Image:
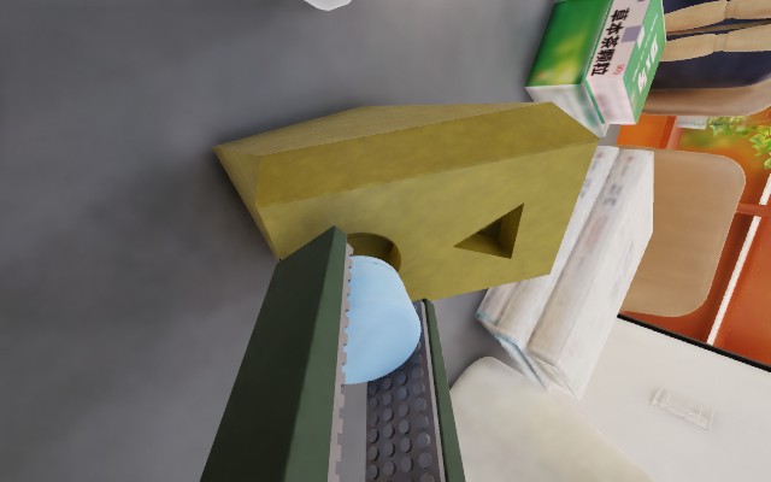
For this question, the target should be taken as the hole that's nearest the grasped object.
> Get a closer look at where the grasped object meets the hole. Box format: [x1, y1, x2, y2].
[190, 120, 470, 400]
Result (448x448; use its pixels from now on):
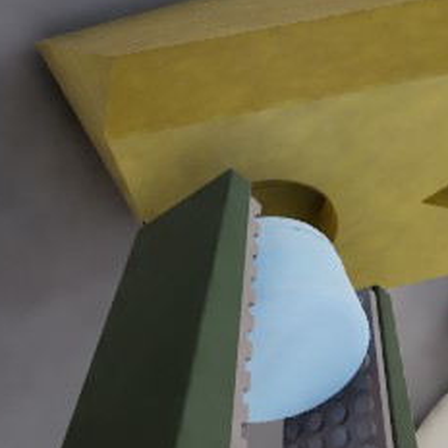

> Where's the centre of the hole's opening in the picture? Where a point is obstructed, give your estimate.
x=265, y=235

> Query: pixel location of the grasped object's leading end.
x=259, y=285

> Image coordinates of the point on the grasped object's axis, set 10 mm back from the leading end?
x=270, y=323

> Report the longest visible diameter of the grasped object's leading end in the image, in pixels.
170 px

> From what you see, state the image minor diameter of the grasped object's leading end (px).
125 px

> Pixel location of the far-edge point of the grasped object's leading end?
x=270, y=342

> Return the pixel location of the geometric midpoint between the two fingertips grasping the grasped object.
x=272, y=277

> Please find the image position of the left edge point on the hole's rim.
x=190, y=248

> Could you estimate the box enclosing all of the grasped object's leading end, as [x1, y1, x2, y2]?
[173, 215, 338, 346]

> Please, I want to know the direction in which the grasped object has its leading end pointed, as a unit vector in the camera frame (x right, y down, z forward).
[-0.27, -0.52, 0.81]

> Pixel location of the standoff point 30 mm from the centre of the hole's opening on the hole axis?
x=288, y=358

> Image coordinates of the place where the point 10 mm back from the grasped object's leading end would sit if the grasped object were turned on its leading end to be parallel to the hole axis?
x=266, y=331

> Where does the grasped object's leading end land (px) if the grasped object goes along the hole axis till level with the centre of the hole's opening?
x=248, y=221

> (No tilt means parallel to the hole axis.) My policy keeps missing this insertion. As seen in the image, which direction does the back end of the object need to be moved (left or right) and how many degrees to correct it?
Left, 5 degrees

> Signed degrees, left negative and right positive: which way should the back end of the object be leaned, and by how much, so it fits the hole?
-5°

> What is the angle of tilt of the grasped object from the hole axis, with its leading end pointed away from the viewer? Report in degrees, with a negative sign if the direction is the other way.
+11

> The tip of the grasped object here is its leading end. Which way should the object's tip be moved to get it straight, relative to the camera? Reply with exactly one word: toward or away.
toward

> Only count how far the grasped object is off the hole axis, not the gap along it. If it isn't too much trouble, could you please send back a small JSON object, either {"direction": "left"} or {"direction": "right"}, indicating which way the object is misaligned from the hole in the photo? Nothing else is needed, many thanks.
{"direction": "left"}

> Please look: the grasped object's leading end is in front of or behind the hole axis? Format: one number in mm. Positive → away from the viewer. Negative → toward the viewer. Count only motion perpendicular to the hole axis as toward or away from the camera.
-5

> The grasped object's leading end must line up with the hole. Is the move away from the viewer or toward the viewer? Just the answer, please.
Away
